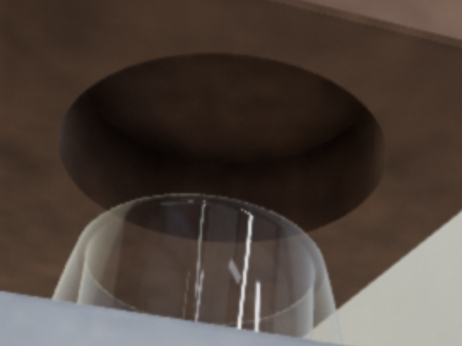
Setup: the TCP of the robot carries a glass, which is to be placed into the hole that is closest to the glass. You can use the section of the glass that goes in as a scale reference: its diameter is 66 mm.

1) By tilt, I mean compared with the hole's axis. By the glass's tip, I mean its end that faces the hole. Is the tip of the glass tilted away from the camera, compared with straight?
Yes

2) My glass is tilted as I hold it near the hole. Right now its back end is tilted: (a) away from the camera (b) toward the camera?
b

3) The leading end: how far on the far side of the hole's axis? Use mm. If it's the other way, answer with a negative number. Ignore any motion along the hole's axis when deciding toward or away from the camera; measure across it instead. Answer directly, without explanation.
20.8

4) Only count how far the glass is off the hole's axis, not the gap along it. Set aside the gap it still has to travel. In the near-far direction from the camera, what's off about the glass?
It's too far from the camera.

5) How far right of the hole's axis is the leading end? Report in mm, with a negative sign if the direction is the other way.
-2.5

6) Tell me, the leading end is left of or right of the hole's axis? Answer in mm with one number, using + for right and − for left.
-2.5
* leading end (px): [198, 268]
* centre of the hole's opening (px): [218, 167]
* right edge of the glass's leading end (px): [323, 279]
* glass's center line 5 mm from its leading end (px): [196, 286]
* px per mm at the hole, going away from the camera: 2.6
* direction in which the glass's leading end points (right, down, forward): [0.12, -0.86, 0.49]
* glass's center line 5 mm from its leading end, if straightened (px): [196, 288]
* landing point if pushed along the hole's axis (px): [203, 214]
